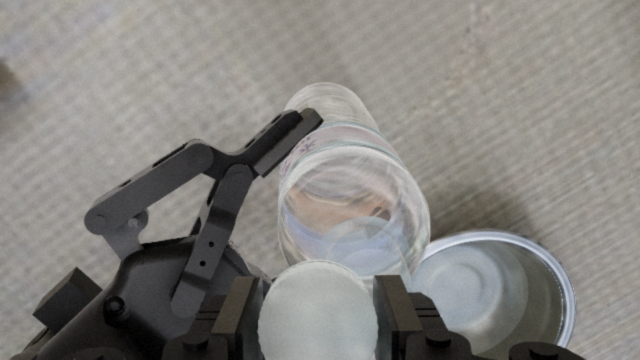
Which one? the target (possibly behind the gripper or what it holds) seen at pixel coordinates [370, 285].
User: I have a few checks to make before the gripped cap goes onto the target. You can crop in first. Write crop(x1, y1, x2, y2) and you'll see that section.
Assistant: crop(170, 10, 520, 360)
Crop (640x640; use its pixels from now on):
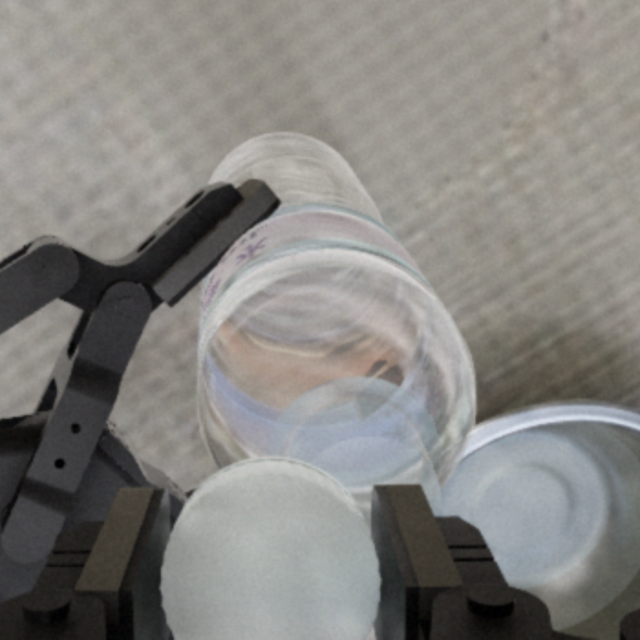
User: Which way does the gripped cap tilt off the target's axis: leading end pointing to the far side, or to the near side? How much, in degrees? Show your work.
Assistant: Leading end at [271, 560]
10 mm back along its center line: [269, 575]
If it were straight, that would be at [275, 599]
The difference has a component of 21.6 px to the near side
At about 6.18 px/mm, that's 21.6 / 6.18 = 3.5 mm
Its back end leans asin(3.5 / 10) = 20° that way, so its leading end points to the far side
Final answer: 20° to the far side
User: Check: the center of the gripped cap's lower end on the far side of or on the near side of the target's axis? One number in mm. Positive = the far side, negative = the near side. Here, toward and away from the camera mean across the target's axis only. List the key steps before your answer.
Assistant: Leading end at [271, 560], target at [366, 504]
Gap along the axis ≈ 17.1 mm
Pushed straight on, it lands at [264, 503]
Its miss has a component of 20.9 px to the near side
Scale that way ≈ 5.38 px/mm
Offset = 20.9 / 5.38 = 3.9 mm
Final answer: -3.9
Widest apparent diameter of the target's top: 152 px
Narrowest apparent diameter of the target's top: 133 px
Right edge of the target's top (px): [441, 489]
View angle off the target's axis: 30°
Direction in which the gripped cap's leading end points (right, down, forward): [0.02, 0.02, 1.00]
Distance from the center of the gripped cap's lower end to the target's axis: 16.8 mm
